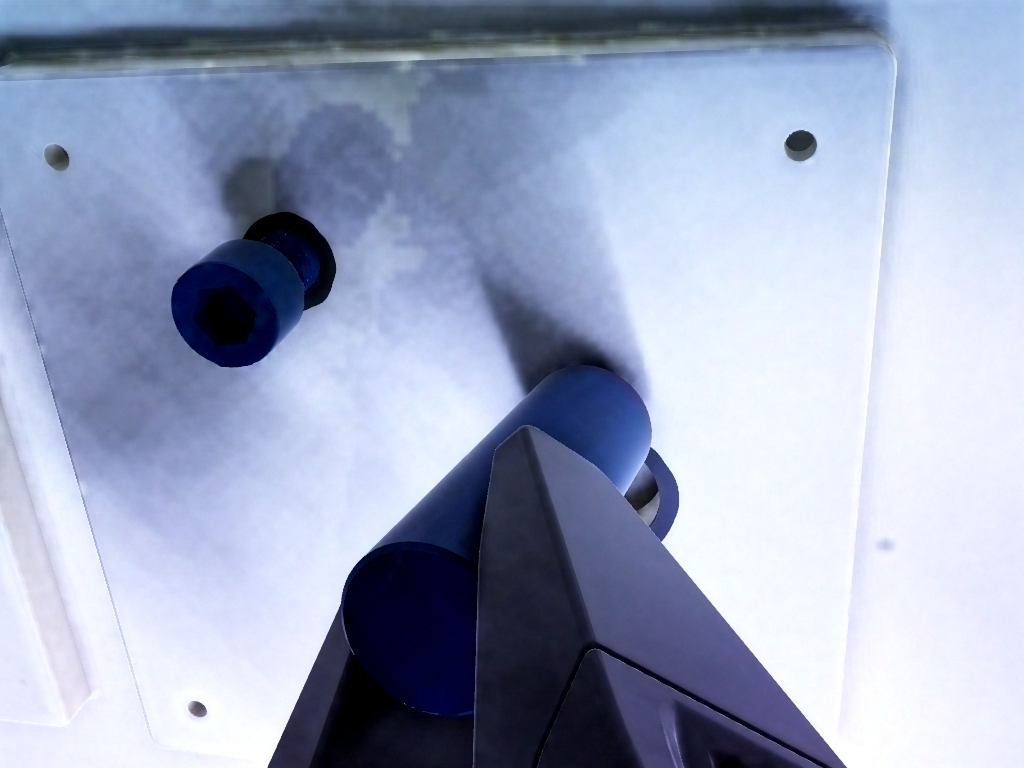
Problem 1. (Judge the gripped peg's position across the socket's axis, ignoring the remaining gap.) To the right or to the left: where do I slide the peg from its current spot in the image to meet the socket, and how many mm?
To the right, 3 mm
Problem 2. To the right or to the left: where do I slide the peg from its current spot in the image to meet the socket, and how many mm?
To the right, 3 mm
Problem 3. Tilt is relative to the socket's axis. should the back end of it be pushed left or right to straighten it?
right
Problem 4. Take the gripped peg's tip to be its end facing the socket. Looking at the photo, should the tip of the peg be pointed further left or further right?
It should be pointed further left.
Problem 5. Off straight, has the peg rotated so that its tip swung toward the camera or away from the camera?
Away from the camera
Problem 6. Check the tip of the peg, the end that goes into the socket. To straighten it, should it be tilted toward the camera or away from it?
Toward the camera
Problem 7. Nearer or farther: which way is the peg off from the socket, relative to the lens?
Nearer
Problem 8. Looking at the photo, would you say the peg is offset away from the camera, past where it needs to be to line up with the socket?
No
